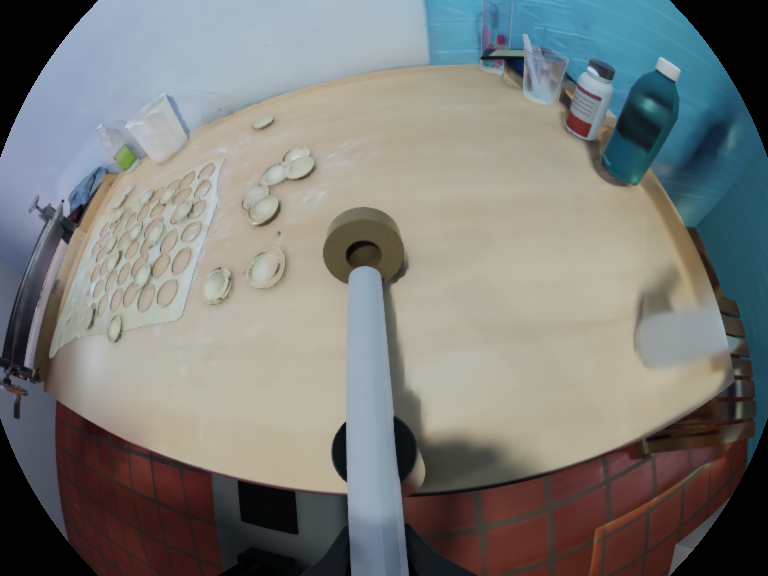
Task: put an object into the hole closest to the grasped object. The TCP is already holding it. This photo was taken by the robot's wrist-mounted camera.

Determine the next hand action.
Tilt the object's tail end 3° nearer to the camera, pivoting on its leading end. Shift the object 4.4 mm nearer to the camera. Then guide it straight in.
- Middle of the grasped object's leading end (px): (364, 278)
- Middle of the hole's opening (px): (363, 255)
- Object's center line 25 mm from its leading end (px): (365, 303)
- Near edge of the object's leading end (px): (364, 265)
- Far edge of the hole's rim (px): (364, 270)
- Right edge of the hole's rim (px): (381, 255)
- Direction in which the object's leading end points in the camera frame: [-0.07, -0.69, 0.72]
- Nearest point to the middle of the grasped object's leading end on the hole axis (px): (364, 273)
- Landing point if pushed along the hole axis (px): (364, 260)
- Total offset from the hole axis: 4.4 mm
